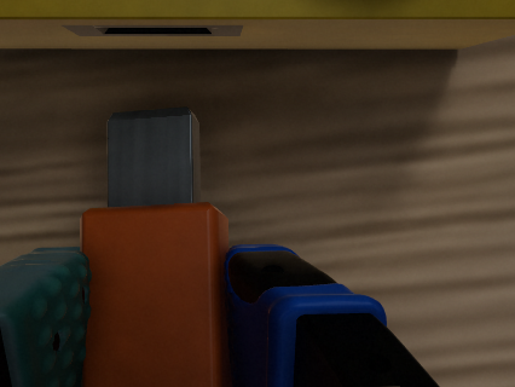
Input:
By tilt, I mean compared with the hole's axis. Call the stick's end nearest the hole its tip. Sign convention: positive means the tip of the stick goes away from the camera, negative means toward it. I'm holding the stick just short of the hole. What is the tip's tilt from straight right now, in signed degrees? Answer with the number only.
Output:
15.2
